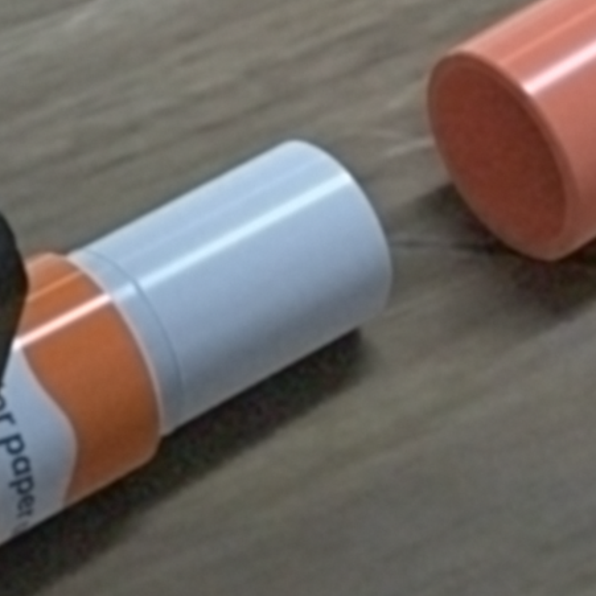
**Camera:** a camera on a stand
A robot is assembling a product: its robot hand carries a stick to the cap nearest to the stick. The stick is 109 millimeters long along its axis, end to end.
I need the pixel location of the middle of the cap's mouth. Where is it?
(500,156)

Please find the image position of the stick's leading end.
(330,229)

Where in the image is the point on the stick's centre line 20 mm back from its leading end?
(180,309)

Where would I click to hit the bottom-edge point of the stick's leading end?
(377,314)

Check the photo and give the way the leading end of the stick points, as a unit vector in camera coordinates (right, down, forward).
[0.75, -0.38, 0.54]

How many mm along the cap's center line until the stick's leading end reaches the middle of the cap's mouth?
19.4 mm

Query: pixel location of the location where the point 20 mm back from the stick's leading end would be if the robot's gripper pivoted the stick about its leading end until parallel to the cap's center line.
(180,317)

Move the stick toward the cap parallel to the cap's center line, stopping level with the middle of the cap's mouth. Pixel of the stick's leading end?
(469,147)

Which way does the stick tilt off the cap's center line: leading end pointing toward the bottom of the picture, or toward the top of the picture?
down

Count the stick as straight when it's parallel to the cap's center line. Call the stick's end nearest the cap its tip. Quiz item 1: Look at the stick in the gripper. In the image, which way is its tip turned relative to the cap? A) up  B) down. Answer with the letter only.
B

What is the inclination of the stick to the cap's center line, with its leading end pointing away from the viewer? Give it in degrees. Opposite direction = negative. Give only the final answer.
2

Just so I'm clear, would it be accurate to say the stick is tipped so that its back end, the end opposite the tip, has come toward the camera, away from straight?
Yes

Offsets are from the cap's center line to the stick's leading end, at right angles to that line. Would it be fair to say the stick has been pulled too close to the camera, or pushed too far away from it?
pushed

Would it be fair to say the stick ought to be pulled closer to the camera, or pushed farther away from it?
pulled

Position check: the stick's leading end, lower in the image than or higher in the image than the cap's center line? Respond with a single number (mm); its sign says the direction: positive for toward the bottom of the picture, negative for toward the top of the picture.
-2.6

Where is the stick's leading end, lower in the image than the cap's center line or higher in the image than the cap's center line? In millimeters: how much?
2.6 mm higher
